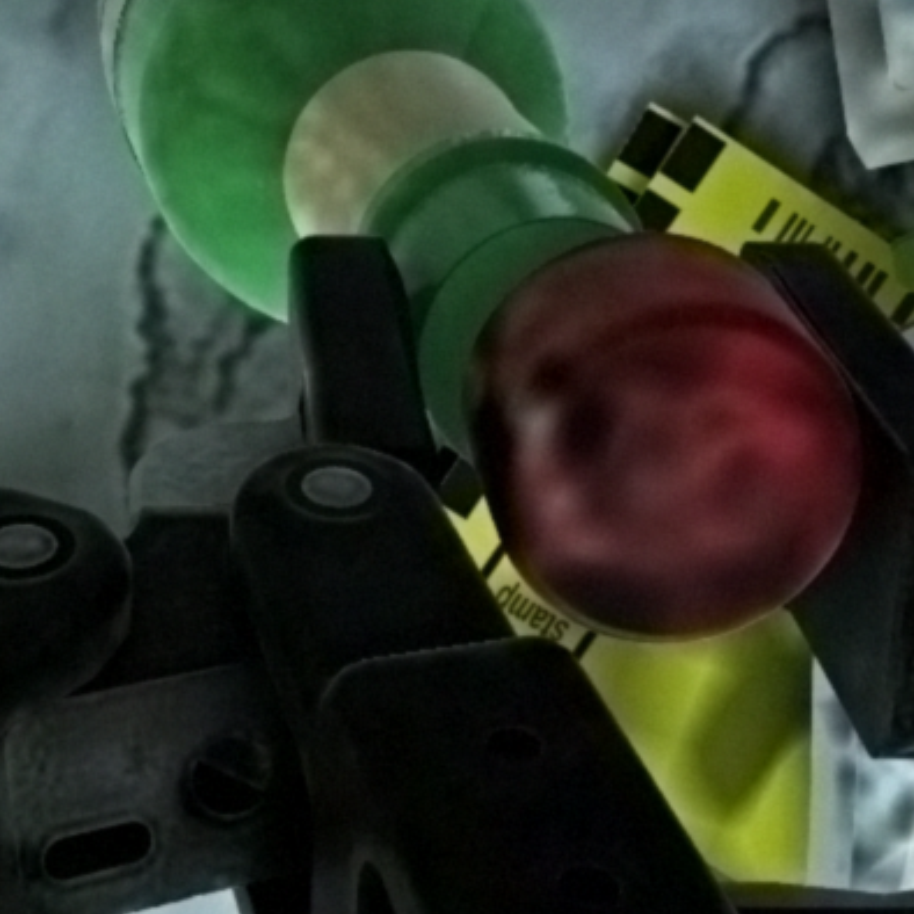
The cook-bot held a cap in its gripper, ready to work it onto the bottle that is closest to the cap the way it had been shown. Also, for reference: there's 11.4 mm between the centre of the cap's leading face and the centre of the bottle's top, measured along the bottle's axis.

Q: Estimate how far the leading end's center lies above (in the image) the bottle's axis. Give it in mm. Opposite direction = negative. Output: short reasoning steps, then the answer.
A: Leading end at [632, 393], bottle at [558, 355]
Gap along the axis ≈ 11.4 mm
Pushed straight on, it lands at [593, 342]
Its miss has a component of 12.8 px toward the top of the picture
Scale that way ≈ 12.91 px/mm
Offset = 12.8 / 12.91 = 1.0 mm
Answer: 1.0
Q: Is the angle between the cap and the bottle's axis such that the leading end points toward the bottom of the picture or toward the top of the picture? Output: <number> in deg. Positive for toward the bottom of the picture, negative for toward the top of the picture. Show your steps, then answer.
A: Leading end at [632, 393]
10 mm back along its center line: [673, 464]
If it were straight, that would be at [672, 444]
The difference has a component of 20.3 px toward the bottom of the picture
At about 14.8 px/mm, that's 20.3 / 14.8 = 1.4 mm
Its tail end leans asin(1.4 / 10) = 8° that way, so its leading end points toward the top of the picture
Answer: -8
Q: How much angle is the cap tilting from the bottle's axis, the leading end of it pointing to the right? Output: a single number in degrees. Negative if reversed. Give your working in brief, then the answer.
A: Leading end at [632, 393]
10 mm back along its center line: [673, 464]
If it were straight, that would be at [672, 444]
The difference has a component of 1.8 px to the right
At about 15.14 px/mm, that's 1.8 / 15.14 = 0.1 mm
Its tail end leans asin(0.1 / 10) = 1° that way, so its leading end points to the left
Answer: -1
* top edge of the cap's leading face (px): [643, 229]
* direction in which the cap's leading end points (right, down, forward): [-0.08, -0.26, 0.96]
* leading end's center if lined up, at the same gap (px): [595, 407]
